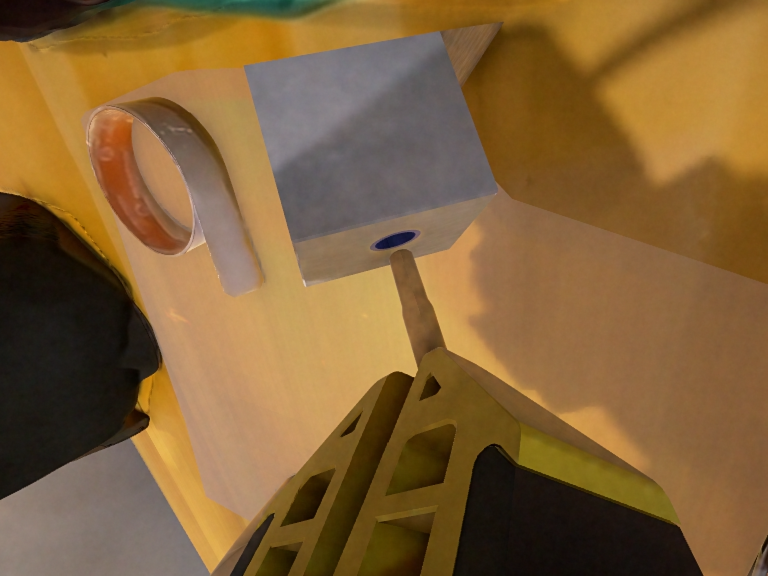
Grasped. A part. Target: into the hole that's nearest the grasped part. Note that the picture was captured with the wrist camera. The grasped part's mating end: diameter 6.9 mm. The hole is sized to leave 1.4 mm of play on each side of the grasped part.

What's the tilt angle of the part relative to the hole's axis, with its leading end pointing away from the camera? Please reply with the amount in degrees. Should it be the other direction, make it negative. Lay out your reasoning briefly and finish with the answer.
If it were straight, the part would be seen about 76° from end-on
It's seen about 63° from end-on
Its tail end leans 76 - 63 = 13° closer to the camera, so its leading end points farther from the camera
Final answer: +13
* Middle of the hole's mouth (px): [395, 240]
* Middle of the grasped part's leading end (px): [399, 254]
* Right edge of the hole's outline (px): [415, 234]
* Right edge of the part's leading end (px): [411, 250]
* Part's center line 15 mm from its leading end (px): [418, 313]
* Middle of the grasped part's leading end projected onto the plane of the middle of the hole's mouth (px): [395, 240]
